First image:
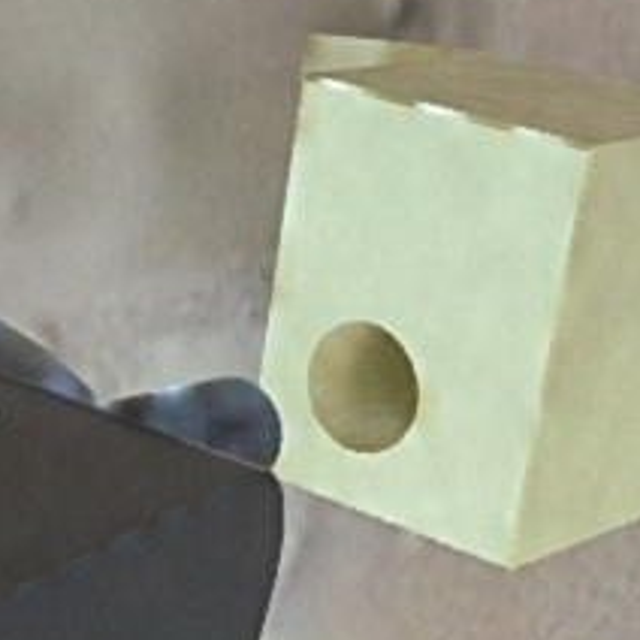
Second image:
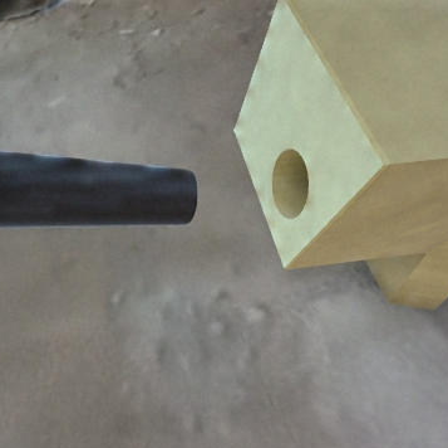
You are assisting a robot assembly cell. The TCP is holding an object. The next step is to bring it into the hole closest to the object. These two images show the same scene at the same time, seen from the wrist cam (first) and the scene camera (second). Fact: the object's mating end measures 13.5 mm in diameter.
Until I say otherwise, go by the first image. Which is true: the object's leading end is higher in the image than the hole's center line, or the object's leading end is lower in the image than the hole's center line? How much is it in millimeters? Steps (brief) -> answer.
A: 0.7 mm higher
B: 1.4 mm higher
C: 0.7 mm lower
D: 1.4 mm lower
Leading end at [236, 429], hole at [361, 387]
Gap along the axis ≈ 22.4 mm
Pushed straight in, it lands at [361, 394]
Its miss has a component of 6.4 px toward the bottom of the picture
Scale that way ≈ 8.88 px/mm
Offset = 6.4 / 8.88 = 0.7 mm
Answer: C
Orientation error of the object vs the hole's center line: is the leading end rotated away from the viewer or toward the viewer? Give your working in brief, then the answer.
If it were straight, the object would be seen about 40° from end-on
It's seen about 31° from end-on
Its rear end leans 40 - 31 = 9° toward the viewer, so its leading end points away from the viewer
Answer: away
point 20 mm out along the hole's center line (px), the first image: [251, 418]
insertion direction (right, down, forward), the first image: [0.71, -0.22, 0.67]
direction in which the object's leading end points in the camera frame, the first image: [0.59, -0.22, 0.78]
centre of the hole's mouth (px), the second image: [288, 184]
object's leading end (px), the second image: [189, 197]
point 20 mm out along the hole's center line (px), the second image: [200, 193]
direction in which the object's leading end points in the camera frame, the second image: [0.98, 0.01, 0.18]
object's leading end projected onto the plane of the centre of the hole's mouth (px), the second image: [289, 187]
